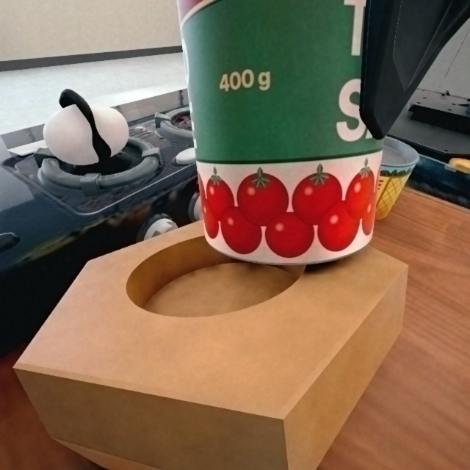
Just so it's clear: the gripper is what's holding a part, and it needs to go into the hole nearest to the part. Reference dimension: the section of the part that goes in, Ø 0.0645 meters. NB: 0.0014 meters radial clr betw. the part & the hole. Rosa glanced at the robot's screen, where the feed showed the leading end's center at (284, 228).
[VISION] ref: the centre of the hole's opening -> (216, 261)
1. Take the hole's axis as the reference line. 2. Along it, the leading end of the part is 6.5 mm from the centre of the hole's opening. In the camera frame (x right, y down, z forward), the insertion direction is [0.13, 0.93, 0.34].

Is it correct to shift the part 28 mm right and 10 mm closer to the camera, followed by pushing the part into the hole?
No. That move goes the wrong way. Tilt the part's tail end 4° left, pivoting on its leading end. Shift the part 28 mm left and 10 mm closer to the camera. Then guide it straight in.
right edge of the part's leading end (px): (364, 223)
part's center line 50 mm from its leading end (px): (283, 91)
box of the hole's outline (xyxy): [126, 231, 306, 316]
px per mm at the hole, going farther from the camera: 1.1
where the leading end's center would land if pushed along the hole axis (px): (285, 243)
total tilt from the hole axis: 4°
